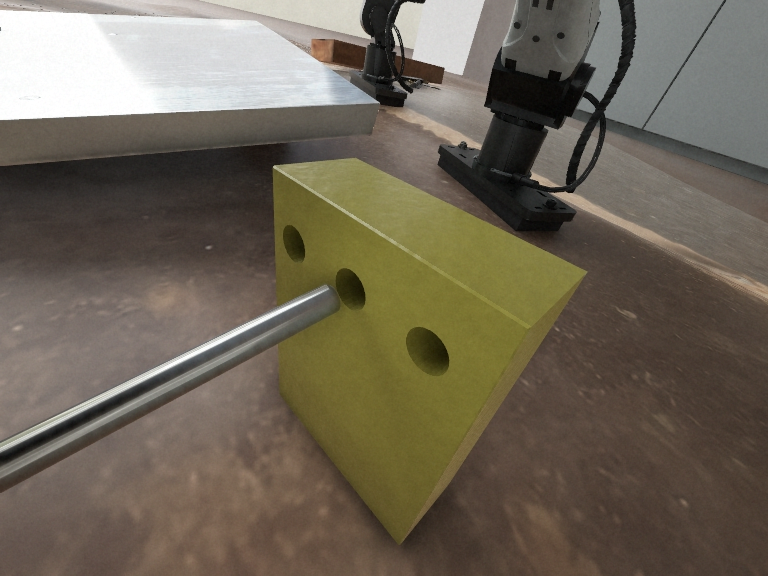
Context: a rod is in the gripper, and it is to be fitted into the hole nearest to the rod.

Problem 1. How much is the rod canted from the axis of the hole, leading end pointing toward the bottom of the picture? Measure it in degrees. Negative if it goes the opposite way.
-4
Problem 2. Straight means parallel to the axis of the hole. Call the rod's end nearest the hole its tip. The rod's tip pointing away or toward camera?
toward
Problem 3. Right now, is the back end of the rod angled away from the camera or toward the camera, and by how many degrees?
Away from the camera, 13 degrees
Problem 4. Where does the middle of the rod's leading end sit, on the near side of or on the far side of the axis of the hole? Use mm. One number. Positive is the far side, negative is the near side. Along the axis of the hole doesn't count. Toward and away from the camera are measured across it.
-0.2
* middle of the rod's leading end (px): [335, 295]
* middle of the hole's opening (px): [349, 289]
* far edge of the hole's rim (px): [338, 294]
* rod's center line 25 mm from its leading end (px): [232, 348]
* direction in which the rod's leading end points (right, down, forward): [0.79, -0.43, 0.45]
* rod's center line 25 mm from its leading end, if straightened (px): [232, 339]
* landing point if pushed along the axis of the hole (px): [350, 289]
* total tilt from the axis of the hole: 13 degrees
